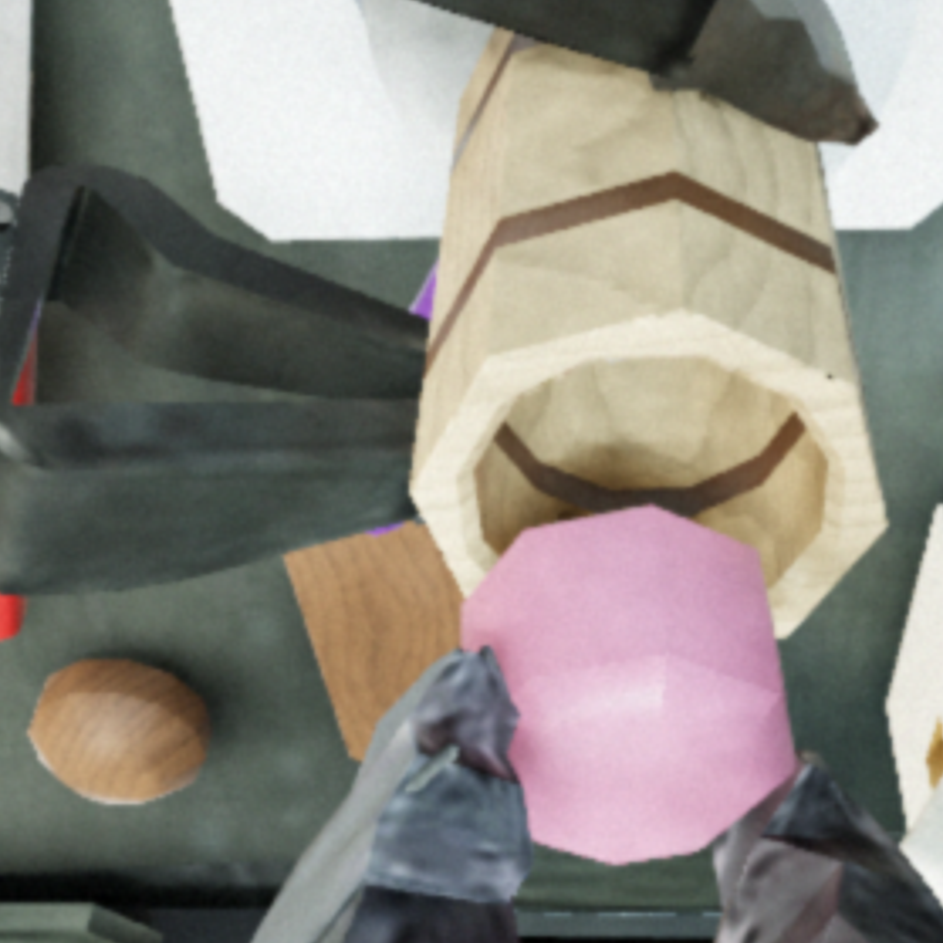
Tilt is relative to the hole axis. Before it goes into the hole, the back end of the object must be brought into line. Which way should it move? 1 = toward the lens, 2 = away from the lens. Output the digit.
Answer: 1
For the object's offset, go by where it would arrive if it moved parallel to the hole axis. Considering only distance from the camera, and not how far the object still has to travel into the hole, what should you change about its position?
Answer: Move it closer to the camera
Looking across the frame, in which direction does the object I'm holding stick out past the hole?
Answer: To the left.
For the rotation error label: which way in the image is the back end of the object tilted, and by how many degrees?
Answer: Right, 3.5°
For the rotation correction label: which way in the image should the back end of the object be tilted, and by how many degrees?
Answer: Left, 3.5°
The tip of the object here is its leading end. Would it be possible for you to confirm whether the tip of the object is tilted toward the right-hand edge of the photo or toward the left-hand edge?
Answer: It is tilted toward the left-hand edge.
